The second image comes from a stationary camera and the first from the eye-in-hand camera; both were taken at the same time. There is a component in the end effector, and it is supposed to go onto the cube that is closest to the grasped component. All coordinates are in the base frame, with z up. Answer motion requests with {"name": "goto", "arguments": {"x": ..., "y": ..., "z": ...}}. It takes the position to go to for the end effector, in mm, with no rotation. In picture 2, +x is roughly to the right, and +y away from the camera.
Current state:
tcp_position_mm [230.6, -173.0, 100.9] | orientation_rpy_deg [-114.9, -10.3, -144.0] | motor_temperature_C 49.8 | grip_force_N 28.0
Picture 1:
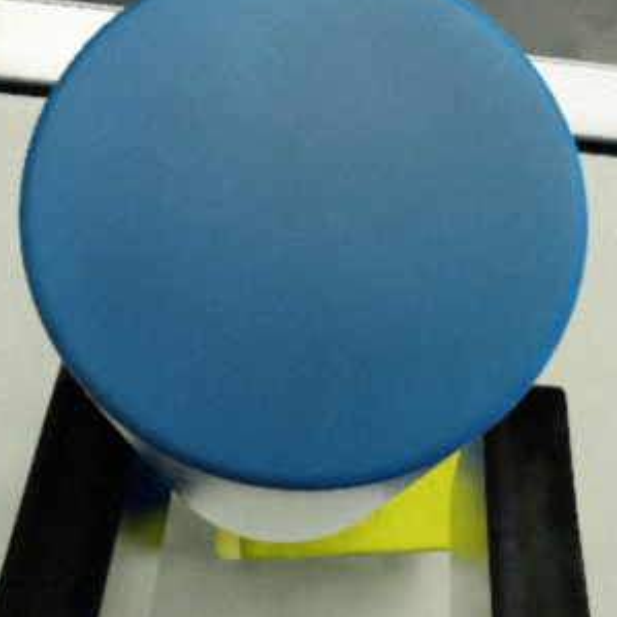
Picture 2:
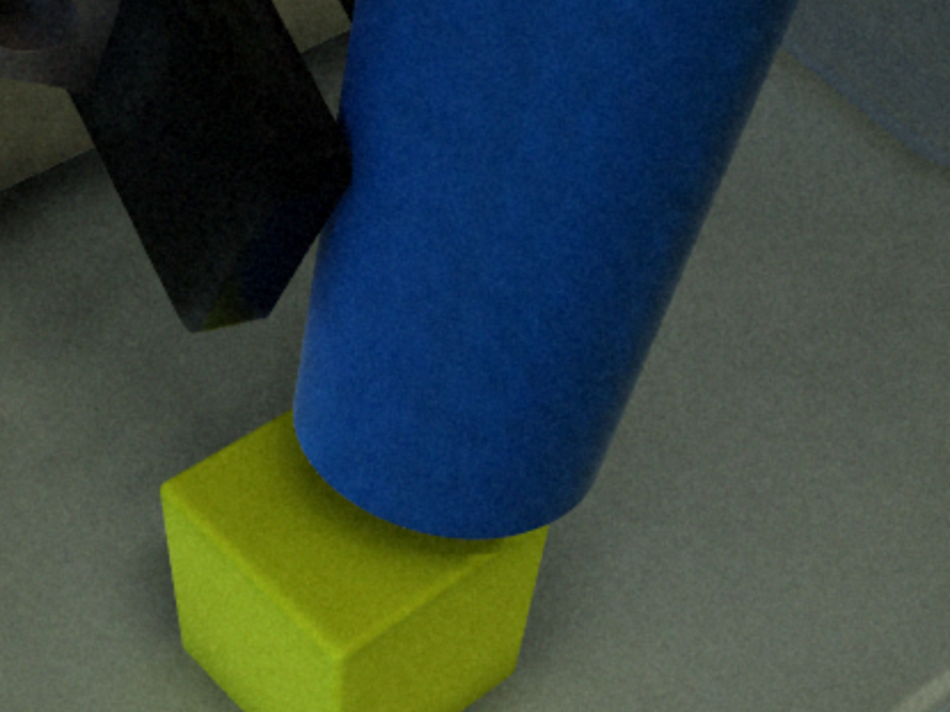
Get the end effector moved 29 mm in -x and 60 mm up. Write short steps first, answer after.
Now at [230.6, -173.0, 100.9]
Move by [-29.0, 0.0, 60.0]
x: 230.6 - 29.0 = 201.6
y: -173.0 + 0.0 = -173.0
z: 100.9 + 60.0 = 160.9
Answer: {"name": "goto", "arguments": {"x": 201.6, "y": -173.0, "z": 160.9}}
